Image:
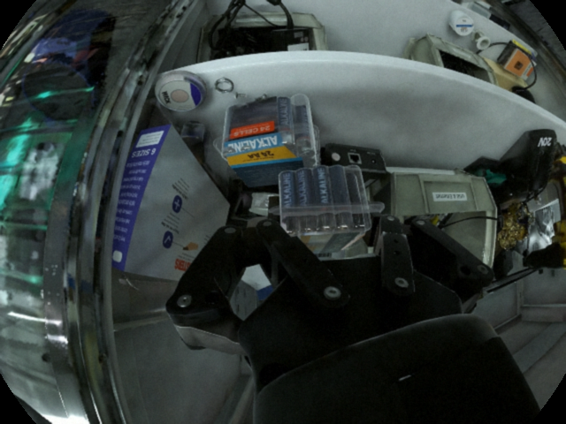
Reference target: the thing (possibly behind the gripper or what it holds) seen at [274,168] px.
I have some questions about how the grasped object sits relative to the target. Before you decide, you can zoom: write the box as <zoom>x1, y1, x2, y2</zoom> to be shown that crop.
<zoom>190, 50, 460, 320</zoom>
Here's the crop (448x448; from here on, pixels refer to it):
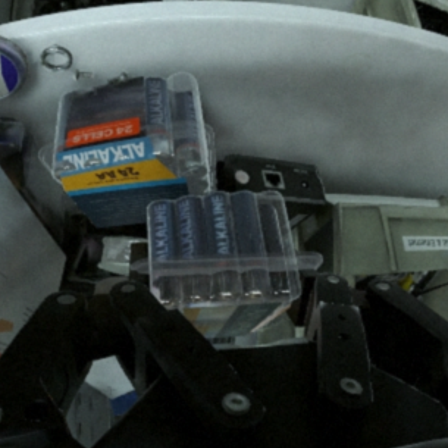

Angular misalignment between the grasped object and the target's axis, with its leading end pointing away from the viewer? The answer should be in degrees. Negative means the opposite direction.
5

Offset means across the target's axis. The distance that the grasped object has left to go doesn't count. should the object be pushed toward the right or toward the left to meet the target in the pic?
toward the left

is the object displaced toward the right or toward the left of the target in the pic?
toward the right

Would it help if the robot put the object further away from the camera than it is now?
Yes

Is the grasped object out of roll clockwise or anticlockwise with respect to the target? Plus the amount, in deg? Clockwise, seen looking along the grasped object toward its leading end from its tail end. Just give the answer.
9° clockwise

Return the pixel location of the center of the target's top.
(140, 196)

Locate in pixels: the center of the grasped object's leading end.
(208, 228)

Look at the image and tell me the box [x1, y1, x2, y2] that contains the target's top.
[48, 150, 211, 229]

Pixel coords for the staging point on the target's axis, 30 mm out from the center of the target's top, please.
(142, 251)

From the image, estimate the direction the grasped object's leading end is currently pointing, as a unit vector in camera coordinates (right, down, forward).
[-0.04, -0.93, 0.37]

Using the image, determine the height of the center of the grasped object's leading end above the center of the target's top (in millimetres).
26.6

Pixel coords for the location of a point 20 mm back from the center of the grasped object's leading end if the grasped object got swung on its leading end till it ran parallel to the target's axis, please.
(213, 270)

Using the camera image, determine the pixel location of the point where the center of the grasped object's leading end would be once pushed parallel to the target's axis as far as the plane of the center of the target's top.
(202, 177)
